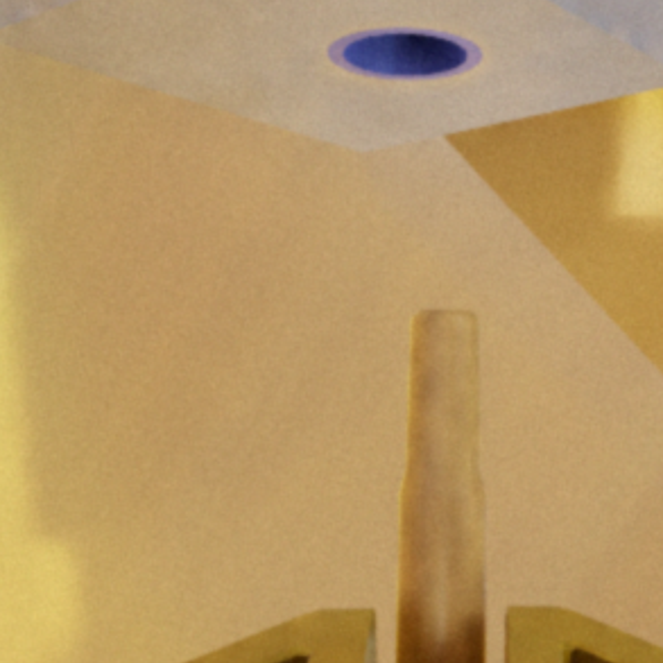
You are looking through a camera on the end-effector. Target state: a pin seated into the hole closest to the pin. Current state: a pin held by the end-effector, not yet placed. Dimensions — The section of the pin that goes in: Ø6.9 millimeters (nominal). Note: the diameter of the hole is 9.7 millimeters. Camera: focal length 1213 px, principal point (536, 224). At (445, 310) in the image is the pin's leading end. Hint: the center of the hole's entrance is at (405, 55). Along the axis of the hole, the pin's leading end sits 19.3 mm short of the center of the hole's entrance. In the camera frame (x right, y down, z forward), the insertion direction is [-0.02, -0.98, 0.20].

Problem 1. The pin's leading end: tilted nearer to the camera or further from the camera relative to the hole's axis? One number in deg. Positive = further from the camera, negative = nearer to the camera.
-5
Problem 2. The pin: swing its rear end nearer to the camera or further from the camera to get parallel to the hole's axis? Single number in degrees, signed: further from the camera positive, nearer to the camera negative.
-5
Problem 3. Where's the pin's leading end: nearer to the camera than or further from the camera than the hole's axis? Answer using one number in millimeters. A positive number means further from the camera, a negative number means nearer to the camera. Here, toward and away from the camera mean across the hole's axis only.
+6.4
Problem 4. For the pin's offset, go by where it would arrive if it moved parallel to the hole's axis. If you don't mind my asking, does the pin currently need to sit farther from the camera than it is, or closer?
closer
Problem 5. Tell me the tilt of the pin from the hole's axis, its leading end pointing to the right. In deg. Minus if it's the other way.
+1
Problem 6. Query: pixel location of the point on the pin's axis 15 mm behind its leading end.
(442, 500)
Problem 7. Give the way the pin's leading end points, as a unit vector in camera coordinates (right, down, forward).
[0.00, -0.99, 0.12]
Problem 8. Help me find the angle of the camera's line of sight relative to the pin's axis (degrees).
87°
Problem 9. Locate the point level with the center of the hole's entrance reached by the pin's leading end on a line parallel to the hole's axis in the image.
(444, 81)
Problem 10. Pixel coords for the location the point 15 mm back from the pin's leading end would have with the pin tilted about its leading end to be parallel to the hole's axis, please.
(445, 501)
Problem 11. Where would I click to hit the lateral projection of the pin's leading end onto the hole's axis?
(404, 299)
